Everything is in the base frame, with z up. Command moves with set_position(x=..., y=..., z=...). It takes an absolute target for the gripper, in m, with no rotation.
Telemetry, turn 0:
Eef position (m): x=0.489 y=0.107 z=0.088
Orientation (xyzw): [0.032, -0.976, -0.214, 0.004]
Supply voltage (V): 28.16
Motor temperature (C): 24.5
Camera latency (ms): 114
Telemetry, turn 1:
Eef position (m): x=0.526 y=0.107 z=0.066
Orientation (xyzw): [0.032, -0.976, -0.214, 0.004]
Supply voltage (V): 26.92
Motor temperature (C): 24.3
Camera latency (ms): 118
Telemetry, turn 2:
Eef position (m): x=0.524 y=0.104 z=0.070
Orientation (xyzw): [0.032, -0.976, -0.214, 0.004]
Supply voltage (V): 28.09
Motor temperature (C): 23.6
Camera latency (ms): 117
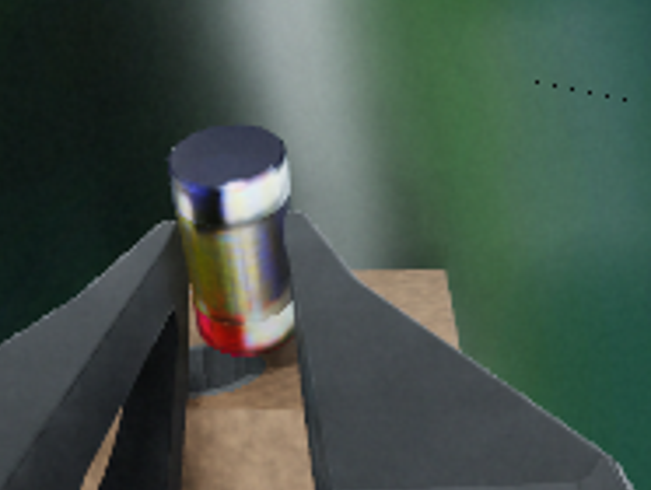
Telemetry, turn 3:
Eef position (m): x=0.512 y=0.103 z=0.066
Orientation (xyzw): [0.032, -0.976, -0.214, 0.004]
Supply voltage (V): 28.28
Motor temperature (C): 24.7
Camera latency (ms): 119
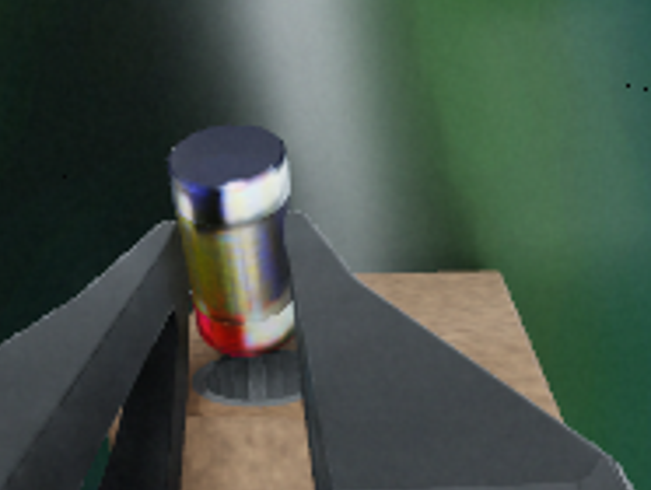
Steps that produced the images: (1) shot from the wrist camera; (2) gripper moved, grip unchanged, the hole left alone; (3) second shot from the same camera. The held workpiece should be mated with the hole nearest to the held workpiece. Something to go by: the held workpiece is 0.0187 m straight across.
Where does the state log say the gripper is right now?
x=0.512 y=0.103 z=0.066
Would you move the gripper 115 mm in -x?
set_position(x=0.397, y=0.103, z=0.066)
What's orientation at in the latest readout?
[0.032, -0.976, -0.214, 0.004]
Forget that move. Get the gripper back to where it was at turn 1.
set_position(x=0.526, y=0.107, z=0.066)
